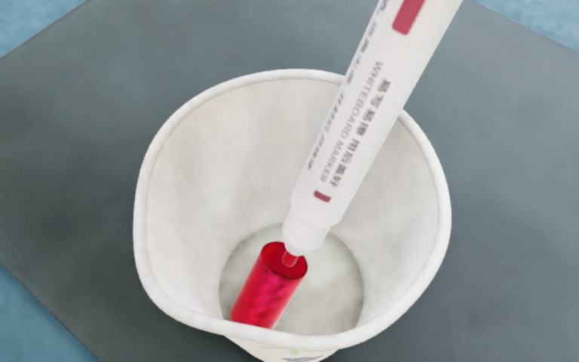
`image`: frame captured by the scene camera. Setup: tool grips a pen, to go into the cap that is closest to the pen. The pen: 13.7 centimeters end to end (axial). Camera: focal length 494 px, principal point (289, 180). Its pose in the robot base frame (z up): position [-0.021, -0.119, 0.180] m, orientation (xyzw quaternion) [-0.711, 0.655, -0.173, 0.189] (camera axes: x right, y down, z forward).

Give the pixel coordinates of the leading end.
(287, 263)
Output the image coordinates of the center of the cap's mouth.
(284, 259)
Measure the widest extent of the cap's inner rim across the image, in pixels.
44 px
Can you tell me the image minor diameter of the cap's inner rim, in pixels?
29 px
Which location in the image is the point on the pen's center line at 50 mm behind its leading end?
(355, 129)
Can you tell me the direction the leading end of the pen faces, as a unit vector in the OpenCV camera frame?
[-0.32, 0.72, 0.61]
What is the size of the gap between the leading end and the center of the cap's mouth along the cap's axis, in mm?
4.3 mm
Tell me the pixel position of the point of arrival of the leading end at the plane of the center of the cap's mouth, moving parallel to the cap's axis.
(282, 272)
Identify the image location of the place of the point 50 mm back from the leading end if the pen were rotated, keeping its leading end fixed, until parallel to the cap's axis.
(365, 124)
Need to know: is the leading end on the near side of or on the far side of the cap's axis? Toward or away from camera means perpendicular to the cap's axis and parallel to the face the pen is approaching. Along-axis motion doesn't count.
near side
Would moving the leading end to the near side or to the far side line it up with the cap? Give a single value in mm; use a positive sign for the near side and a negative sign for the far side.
-6.0
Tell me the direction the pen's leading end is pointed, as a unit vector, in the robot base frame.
[-0.35, 0.29, -0.89]
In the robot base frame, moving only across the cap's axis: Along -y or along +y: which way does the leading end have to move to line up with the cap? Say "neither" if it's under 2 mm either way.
neither
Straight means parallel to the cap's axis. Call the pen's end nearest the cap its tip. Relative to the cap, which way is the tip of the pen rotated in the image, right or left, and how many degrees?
Right, 2 degrees
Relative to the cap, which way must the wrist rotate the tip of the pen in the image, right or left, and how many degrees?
Left, 2 degrees
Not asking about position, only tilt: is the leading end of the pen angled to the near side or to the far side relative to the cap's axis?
far side
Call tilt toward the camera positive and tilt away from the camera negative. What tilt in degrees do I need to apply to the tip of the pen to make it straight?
+6°
